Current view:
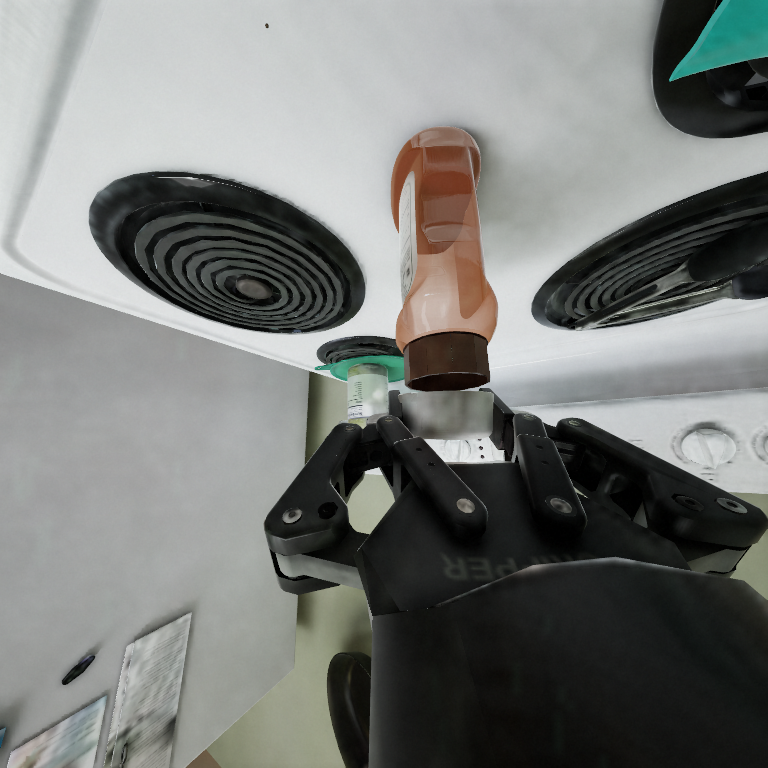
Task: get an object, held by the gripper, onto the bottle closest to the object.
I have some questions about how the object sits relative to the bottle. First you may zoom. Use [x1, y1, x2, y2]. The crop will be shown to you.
[350, 300, 520, 470]
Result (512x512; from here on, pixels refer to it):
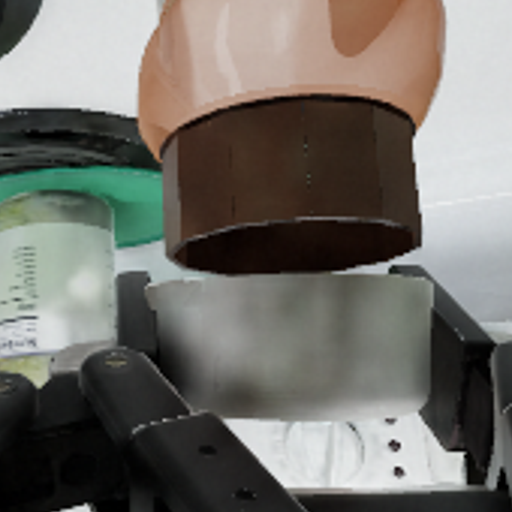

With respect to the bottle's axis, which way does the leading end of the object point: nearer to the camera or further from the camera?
Nearer

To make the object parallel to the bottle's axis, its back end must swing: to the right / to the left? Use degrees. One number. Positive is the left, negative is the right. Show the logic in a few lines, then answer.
Leading end at [282, 285]
20 mm back along its center line: [285, 388]
If it were straight, that would be at [289, 388]
The difference has a component of 3.8 px to the left
At about 5.37 px/mm, that's 3.8 / 5.37 = 0.7 mm
Its back end leans asin(0.7 / 20) = 2° that way, so its leading end points to the right
So: -2
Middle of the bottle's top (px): [291, 252]
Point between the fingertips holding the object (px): [262, 301]
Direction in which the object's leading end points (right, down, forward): [0.00, -0.99, 0.12]
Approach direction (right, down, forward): [-0.01, -0.97, 0.24]
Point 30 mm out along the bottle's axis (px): [302, 413]
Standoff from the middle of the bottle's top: 5.2 mm
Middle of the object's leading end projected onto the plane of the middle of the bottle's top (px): [280, 259]
